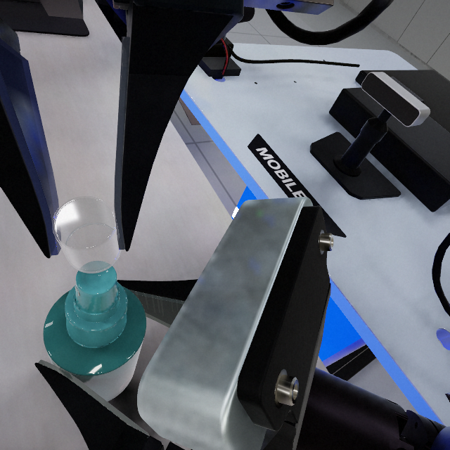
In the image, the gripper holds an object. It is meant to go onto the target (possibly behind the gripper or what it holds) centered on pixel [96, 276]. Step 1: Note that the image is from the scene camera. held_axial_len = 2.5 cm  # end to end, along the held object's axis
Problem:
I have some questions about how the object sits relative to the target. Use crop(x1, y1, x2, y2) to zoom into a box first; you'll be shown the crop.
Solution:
crop(20, 180, 160, 320)
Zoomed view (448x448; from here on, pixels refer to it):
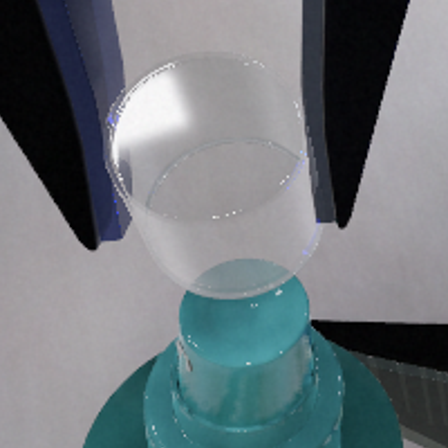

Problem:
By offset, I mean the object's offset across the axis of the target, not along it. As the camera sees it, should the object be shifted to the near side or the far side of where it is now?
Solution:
the near side

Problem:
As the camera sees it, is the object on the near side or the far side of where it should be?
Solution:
the far side

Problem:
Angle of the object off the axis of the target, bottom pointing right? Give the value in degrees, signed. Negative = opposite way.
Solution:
6

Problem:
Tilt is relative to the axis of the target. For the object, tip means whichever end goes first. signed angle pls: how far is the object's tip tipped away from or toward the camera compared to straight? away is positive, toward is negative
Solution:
+14°

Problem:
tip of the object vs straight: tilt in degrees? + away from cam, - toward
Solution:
+14°

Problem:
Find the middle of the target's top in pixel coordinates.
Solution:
(245, 308)

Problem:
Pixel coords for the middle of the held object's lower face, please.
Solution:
(236, 216)

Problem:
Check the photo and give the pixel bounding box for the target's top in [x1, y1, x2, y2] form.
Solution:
[178, 255, 309, 365]

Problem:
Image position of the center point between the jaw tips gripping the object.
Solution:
(223, 219)

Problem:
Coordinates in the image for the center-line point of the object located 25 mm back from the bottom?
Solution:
(207, 133)

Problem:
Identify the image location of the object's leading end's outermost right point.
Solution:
(325, 211)

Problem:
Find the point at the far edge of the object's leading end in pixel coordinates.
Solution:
(234, 138)

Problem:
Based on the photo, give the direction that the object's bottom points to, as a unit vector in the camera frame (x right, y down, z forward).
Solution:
[-0.24, 0.39, 0.89]

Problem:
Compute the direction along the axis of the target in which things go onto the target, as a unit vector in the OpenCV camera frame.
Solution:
[-0.29, 0.61, 0.74]

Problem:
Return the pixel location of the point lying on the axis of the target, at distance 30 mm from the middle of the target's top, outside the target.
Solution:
(246, 155)

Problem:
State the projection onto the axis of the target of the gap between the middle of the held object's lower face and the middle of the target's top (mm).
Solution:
3 mm

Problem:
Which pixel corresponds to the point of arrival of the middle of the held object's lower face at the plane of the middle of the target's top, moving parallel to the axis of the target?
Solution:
(236, 230)

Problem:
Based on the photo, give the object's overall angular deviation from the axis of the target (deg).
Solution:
15 degrees
